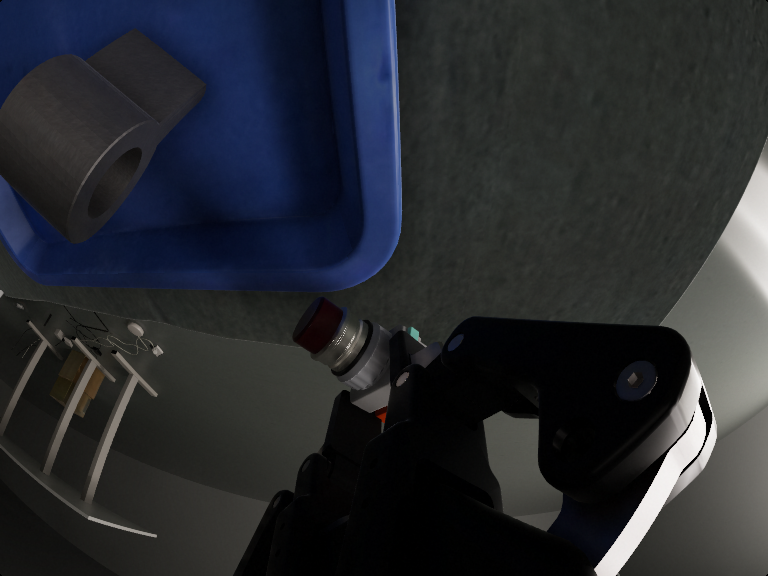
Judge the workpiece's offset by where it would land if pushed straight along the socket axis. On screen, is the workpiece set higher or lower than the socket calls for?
higher
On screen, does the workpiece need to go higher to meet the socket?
No
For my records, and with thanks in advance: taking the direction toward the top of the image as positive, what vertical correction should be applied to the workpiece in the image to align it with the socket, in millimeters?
-2 mm
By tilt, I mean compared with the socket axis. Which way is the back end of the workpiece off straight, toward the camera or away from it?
Toward the camera, by 11°.
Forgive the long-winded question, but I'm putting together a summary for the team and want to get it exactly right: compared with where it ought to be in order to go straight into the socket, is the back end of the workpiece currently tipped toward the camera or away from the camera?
Toward
